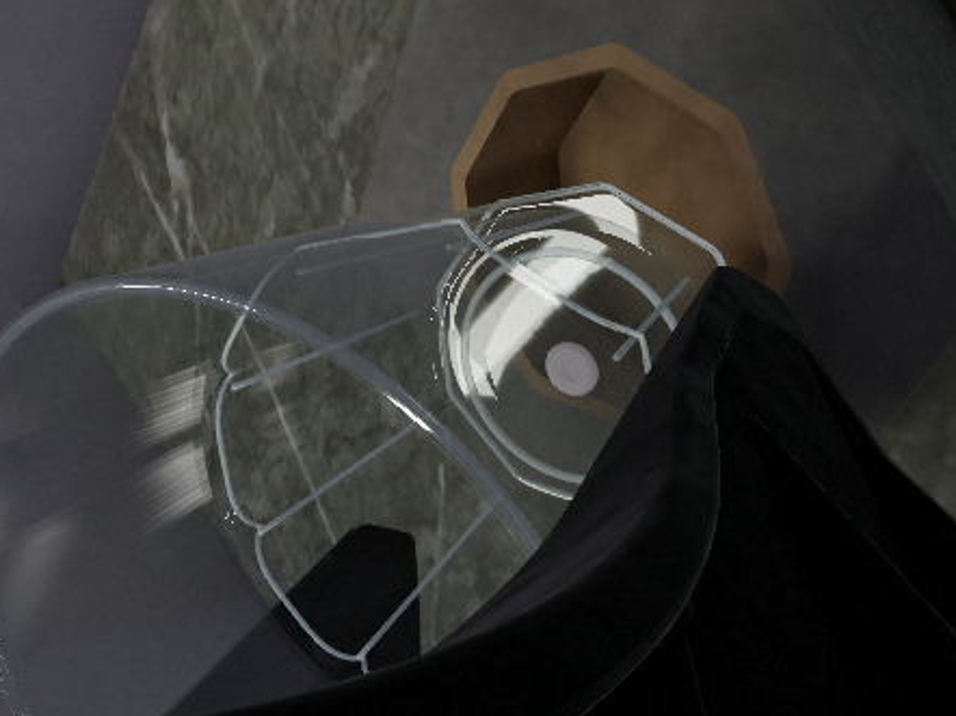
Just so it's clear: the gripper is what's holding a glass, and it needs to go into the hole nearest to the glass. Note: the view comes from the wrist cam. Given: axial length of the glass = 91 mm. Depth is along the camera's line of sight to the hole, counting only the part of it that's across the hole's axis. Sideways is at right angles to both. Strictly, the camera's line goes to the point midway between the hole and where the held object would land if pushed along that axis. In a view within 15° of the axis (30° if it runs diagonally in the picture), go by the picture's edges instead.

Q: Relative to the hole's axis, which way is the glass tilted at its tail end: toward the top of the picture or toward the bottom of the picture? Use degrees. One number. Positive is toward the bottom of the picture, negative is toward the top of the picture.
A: 5

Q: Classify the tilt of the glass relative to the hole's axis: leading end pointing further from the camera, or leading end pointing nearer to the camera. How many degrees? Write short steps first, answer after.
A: Leading end at x=588, y=353
50 mm back along its center line: x=448, y=485
If it were straight, that would be at x=392, y=474
The difference has a component of 39.4 px nearer to the camera
At about 4.46 px/mm, that's 39.4 / 4.46 = 8.8 mm
Its tail end leans asin(8.8 / 50) = 10° that way, so its leading end points further from the camera
Answer: Further, 10°

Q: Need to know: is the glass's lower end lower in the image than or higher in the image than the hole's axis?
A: Lower

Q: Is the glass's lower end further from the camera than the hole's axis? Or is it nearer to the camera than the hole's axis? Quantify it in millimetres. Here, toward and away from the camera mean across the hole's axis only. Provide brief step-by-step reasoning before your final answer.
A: Leading end at x=588, y=353, hole at x=598, y=246
Gap along the axis ≈ 22.9 mm
Pushed straight in, it lands at x=651, y=313
Its miss has a component of 14.6 px nearer to the camera
Scale that way ≈ 4.01 px/mm
Offset = 14.6 / 4.01 = 3.6 mm
Answer: Nearer, 3.6 mm
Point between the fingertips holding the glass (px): x=490, y=413
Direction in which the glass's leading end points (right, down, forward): [0.43, -0.28, 0.86]
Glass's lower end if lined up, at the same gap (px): x=531, y=278
